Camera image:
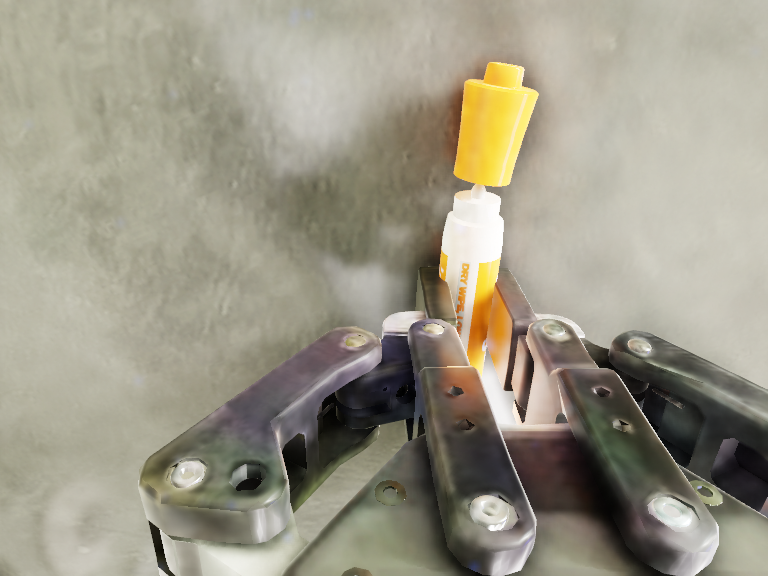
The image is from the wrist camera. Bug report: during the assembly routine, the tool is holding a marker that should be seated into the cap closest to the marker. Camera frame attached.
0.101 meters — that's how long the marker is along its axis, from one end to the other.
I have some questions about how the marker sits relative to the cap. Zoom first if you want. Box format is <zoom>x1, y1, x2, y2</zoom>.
<zoom>390, 130, 600, 340</zoom>
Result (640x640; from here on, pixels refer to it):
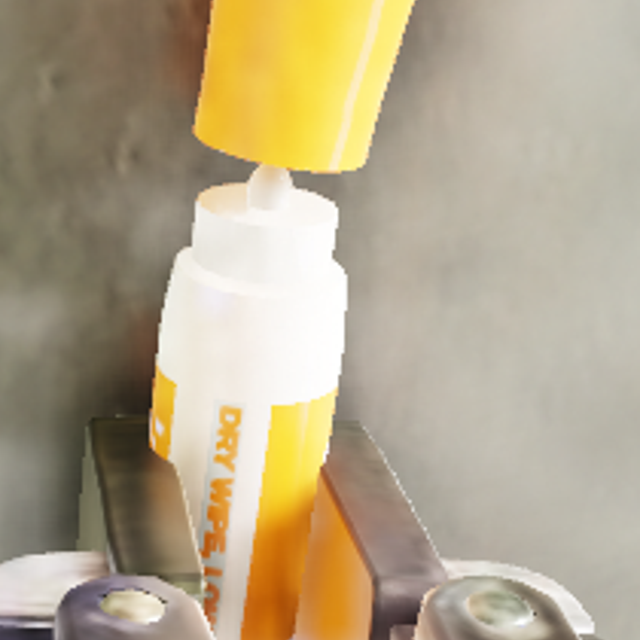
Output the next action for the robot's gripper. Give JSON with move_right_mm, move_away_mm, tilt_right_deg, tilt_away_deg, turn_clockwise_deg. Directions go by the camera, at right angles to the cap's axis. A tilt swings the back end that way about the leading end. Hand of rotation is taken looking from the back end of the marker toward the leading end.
{"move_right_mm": 0.2, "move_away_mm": 0.4, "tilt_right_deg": -5, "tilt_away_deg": -2, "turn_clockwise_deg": 0}
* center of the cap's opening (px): [279, 145]
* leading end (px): [272, 162]
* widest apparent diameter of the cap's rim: 157 px
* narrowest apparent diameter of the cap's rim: 37 px
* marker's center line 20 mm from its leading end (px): [246, 367]
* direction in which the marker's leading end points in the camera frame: [0.04, -0.88, -0.47]
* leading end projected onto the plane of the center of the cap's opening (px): [276, 145]
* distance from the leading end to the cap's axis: 0 mm
